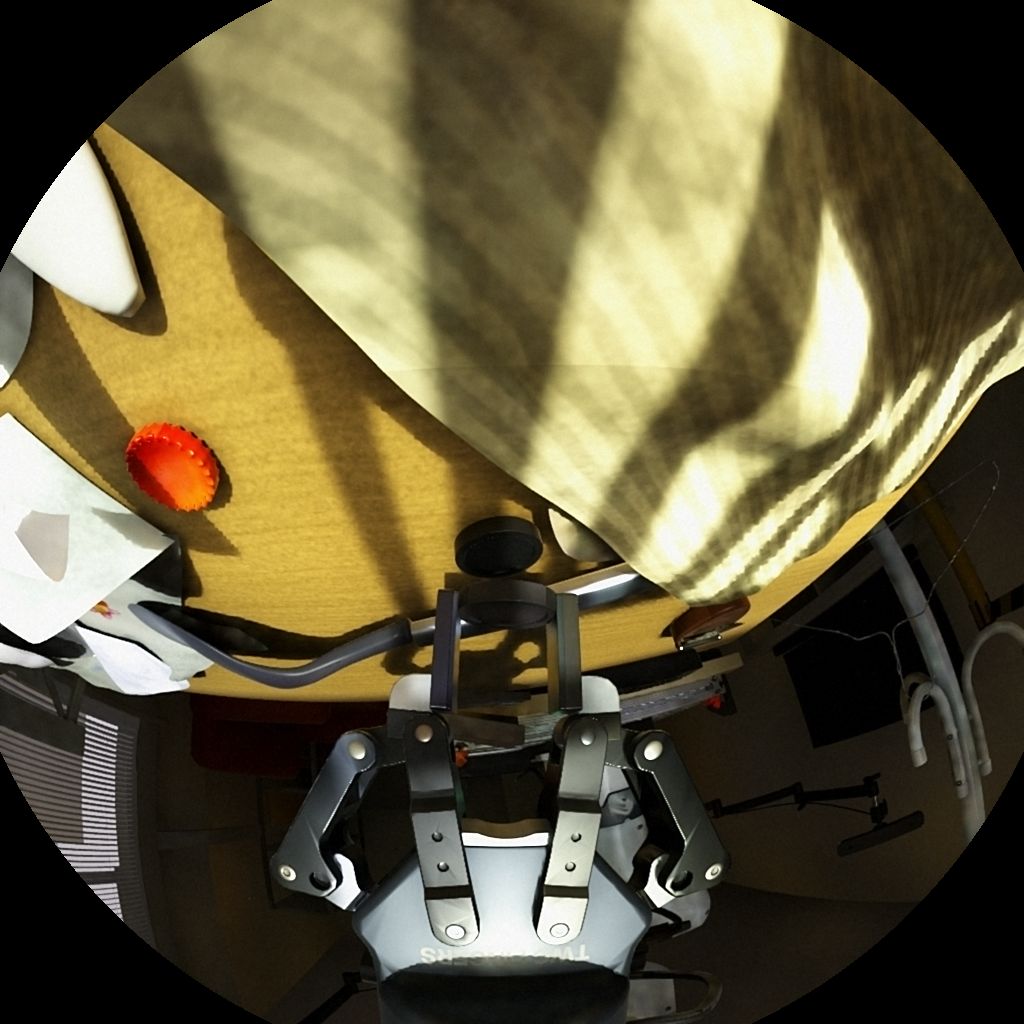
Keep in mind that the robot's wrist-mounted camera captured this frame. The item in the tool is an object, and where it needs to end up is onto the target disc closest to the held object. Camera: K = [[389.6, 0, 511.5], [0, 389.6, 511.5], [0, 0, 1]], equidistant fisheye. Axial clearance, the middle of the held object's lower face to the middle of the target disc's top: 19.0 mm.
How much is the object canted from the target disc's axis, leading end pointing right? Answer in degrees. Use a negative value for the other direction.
10

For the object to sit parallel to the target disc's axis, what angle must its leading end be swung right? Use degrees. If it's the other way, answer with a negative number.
-10

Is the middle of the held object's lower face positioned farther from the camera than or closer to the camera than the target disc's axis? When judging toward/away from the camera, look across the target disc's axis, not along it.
closer

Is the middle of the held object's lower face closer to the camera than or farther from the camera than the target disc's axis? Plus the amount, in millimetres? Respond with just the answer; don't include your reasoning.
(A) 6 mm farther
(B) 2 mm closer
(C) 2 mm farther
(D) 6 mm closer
D

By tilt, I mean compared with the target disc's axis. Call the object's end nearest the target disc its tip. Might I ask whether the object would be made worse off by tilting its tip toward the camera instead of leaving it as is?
Yes

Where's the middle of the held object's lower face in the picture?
[507, 597]

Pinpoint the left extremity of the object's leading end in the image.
[458, 597]

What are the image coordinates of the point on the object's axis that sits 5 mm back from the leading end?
[507, 612]

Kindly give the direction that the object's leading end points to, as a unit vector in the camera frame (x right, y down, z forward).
[0.01, -0.85, 0.53]

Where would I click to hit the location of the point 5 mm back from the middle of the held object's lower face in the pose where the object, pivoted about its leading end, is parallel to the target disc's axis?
[509, 611]

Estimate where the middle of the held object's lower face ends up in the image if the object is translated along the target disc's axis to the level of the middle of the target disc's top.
[499, 548]

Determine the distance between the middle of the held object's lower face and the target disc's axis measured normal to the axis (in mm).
6
